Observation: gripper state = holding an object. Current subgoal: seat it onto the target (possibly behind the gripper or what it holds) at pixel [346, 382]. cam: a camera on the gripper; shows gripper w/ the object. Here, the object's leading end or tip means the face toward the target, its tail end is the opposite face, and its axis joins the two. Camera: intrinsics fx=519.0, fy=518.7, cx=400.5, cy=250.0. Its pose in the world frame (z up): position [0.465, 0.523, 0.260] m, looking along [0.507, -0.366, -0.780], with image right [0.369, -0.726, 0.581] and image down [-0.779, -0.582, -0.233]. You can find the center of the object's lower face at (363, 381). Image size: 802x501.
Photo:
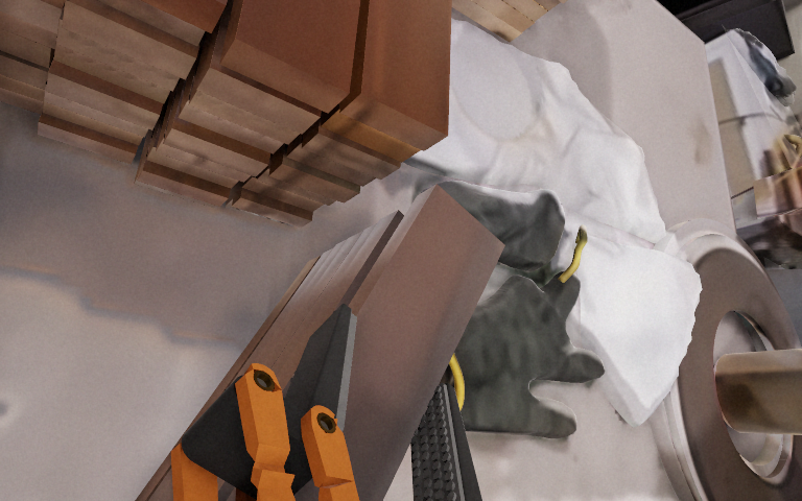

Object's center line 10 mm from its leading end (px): (374, 380)
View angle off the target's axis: 30°
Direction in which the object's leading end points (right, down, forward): [-0.49, 0.23, 0.84]
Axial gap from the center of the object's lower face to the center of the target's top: 14 mm
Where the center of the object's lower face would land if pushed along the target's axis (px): (345, 382)
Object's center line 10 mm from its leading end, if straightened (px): (376, 380)

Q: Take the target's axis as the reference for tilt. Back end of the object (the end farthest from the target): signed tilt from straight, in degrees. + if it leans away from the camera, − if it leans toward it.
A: -6°

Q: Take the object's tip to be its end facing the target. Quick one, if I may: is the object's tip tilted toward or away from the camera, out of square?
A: Away

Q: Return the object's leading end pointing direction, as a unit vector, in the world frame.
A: [0.06, -0.08, -0.99]

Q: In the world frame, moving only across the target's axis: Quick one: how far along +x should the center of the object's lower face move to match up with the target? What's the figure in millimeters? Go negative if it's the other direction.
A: 0

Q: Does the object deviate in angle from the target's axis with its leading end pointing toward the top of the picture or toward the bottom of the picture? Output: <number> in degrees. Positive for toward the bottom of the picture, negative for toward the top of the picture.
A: -1

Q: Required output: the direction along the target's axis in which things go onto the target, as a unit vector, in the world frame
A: [0.00, 0.00, -1.00]

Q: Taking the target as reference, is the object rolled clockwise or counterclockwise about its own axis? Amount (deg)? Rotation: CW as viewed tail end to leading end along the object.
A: Counterclockwise, 1°

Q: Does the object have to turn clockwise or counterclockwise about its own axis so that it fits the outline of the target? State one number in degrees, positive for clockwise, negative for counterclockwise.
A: +1

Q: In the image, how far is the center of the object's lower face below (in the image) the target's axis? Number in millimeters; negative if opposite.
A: 0
